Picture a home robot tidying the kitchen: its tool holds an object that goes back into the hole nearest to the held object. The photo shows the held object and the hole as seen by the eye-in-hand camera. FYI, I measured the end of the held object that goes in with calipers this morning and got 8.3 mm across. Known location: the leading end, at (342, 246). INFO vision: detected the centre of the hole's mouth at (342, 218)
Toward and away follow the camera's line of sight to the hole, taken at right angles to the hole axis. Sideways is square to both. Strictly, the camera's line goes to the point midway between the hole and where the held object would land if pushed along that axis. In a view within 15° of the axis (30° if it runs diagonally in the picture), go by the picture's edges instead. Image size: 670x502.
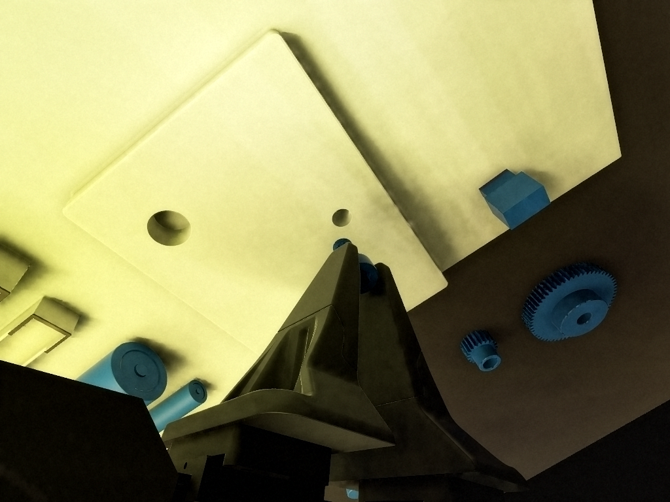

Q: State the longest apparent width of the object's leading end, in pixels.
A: 20 px
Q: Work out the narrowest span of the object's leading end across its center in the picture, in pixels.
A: 18 px
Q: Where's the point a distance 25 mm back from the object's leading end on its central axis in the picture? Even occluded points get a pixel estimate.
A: (358, 274)
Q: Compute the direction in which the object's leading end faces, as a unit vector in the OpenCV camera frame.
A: [-0.22, -0.41, 0.88]
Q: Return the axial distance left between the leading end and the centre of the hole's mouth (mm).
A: 17.7 mm
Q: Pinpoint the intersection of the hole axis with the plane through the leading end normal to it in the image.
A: (351, 238)
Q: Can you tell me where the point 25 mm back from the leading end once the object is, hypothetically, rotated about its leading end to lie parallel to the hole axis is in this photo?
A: (357, 283)
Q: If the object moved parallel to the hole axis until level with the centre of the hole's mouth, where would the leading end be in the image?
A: (333, 225)
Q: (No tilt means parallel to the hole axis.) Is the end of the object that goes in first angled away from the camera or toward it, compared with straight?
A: away
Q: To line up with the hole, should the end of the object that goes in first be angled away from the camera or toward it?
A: toward
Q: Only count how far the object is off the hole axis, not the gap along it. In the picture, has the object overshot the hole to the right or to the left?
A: It has overshot to the left.
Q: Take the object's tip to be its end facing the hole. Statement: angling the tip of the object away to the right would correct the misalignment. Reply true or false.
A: true
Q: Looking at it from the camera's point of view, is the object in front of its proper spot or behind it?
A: behind
